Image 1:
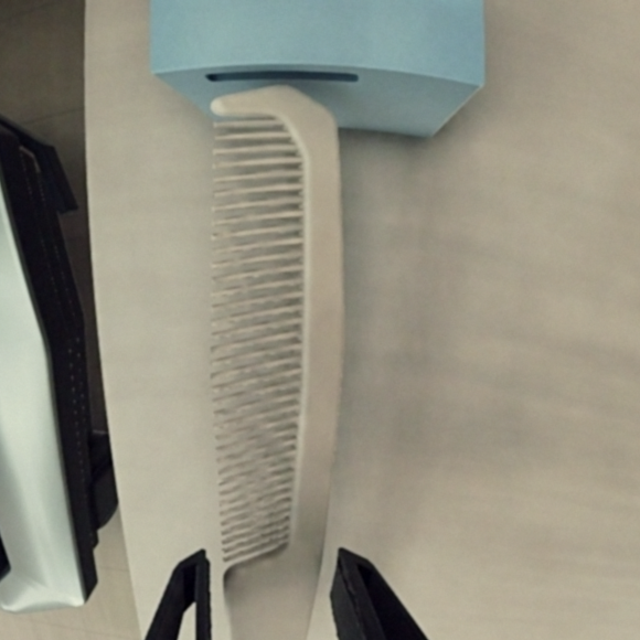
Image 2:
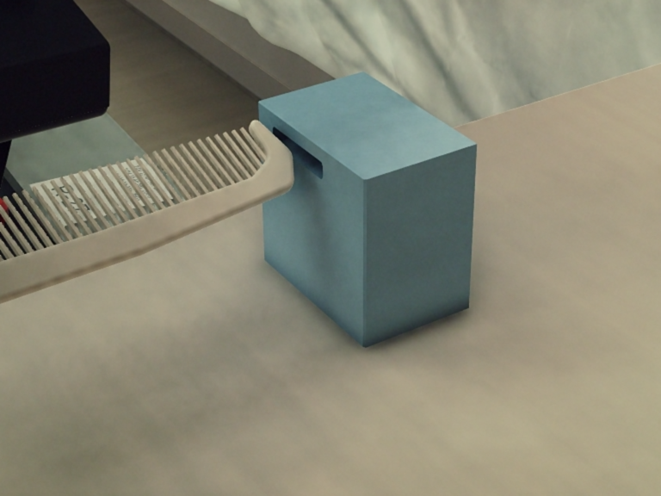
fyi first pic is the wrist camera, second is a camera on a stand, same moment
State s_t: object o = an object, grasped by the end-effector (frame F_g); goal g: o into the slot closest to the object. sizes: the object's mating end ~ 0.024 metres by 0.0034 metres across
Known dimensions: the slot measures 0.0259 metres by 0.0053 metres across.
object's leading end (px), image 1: (280, 85)
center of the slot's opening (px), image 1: (281, 75)
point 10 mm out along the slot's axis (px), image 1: (281, 124)
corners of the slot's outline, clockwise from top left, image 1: (202, 74), (359, 74), (358, 82), (210, 82)
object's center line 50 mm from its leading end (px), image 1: (276, 344)
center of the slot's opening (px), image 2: (297, 152)
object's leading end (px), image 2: (289, 153)
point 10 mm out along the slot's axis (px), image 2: (265, 162)
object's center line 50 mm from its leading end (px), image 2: (120, 205)
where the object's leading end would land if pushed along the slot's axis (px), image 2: (297, 150)
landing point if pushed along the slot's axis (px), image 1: (280, 74)
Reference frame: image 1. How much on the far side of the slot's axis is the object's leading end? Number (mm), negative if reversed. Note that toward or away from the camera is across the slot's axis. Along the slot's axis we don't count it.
-0.4
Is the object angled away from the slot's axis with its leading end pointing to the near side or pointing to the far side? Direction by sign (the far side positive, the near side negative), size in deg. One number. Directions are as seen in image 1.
-0.3
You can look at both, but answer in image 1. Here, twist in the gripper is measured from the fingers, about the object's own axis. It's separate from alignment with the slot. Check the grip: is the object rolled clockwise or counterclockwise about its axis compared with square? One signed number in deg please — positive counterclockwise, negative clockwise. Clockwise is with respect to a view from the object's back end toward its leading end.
-19.8
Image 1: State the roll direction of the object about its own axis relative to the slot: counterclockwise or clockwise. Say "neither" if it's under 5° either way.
clockwise
